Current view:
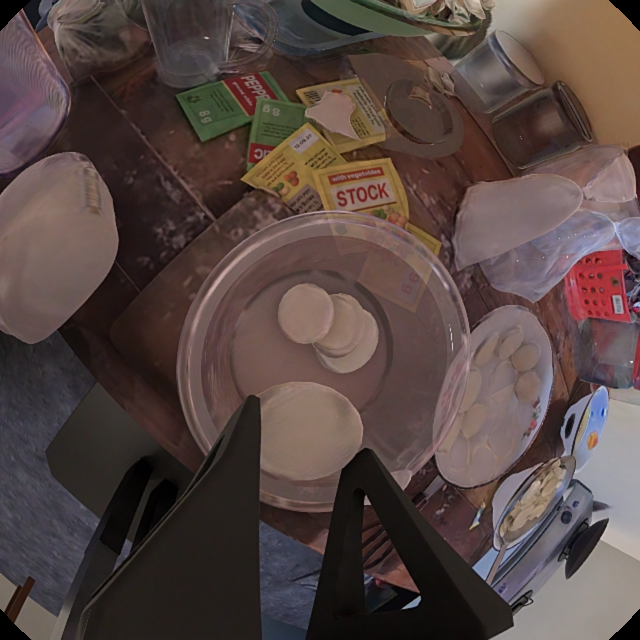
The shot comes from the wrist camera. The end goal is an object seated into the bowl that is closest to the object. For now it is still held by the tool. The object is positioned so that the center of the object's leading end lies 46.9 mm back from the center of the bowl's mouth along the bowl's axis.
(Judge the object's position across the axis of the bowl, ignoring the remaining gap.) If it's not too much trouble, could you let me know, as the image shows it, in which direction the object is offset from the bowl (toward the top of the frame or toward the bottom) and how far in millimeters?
Toward the bottom of the frame, 6 mm

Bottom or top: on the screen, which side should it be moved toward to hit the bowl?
top
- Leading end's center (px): (301, 431)
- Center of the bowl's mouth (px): (350, 378)
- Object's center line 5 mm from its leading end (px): (304, 437)
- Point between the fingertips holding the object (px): (306, 434)
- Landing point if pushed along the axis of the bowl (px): (281, 393)
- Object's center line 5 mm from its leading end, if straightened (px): (304, 437)
